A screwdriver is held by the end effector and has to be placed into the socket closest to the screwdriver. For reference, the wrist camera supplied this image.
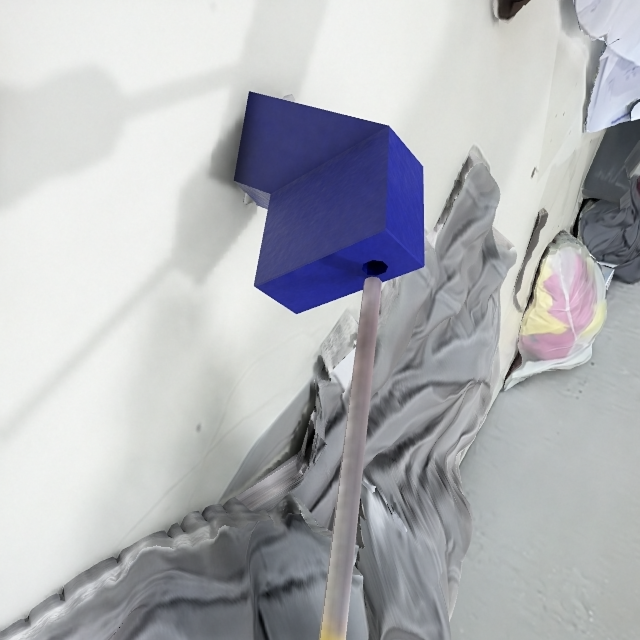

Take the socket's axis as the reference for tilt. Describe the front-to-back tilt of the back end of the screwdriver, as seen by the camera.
Leaning toward the camera

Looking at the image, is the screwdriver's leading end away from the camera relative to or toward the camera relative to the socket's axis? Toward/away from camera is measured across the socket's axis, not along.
away

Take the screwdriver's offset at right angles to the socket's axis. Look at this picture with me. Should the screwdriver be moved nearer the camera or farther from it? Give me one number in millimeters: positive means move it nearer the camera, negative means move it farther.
+2.2 mm

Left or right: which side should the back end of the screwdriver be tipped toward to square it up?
Right

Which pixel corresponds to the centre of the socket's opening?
[374, 268]

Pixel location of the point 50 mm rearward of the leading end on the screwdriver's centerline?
[348, 469]

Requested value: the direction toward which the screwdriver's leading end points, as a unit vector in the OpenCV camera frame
[0.16, -0.81, 0.56]

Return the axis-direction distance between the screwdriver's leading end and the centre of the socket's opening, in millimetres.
3.0 mm

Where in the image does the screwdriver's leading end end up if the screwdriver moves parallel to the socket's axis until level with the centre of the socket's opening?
[373, 273]
